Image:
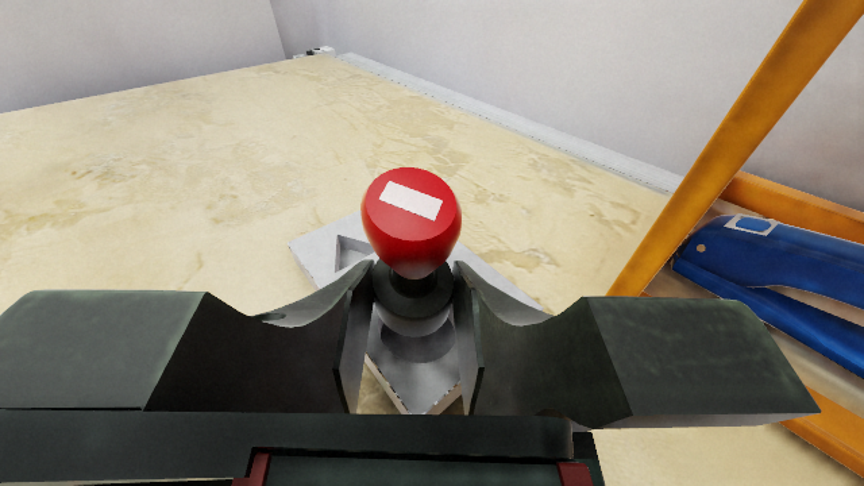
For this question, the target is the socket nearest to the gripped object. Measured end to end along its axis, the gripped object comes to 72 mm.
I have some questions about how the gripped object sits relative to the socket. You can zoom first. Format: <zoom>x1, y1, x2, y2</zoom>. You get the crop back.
<zoom>240, 120, 540, 420</zoom>
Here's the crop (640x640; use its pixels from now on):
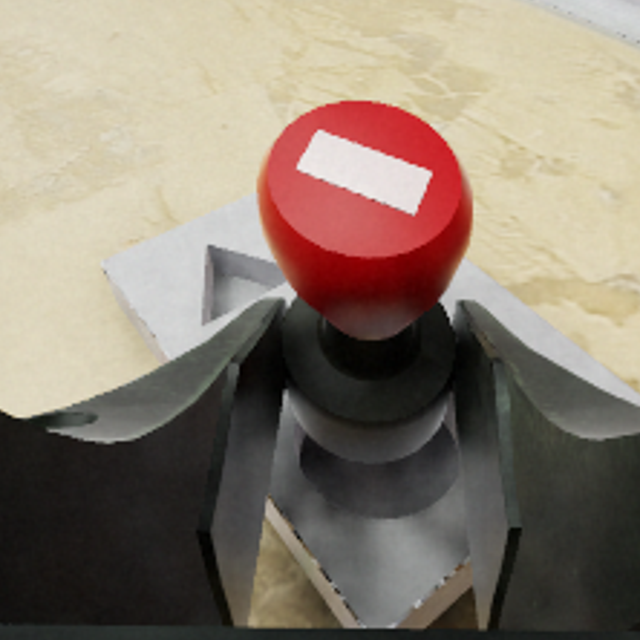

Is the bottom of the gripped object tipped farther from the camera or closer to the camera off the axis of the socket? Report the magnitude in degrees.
11° farther

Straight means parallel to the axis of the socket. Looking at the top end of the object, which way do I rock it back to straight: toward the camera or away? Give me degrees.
Away from the camera, 11°

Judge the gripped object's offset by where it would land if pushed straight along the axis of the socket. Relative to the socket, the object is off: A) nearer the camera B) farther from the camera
B

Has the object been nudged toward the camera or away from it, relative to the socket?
Away from it

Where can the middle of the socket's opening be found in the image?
x=378, y=434

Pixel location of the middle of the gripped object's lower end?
x=367, y=382

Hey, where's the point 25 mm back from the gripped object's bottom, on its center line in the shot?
x=364, y=330

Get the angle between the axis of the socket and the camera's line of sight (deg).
31

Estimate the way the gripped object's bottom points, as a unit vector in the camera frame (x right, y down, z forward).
[-0.02, 0.57, 0.82]

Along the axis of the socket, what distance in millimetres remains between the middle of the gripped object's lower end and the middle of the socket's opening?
6.8 mm

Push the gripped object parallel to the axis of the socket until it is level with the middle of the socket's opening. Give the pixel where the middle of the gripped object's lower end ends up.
x=368, y=399

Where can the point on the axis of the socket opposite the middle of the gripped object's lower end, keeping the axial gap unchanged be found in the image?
x=378, y=418

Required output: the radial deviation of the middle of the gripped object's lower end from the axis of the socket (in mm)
10.0
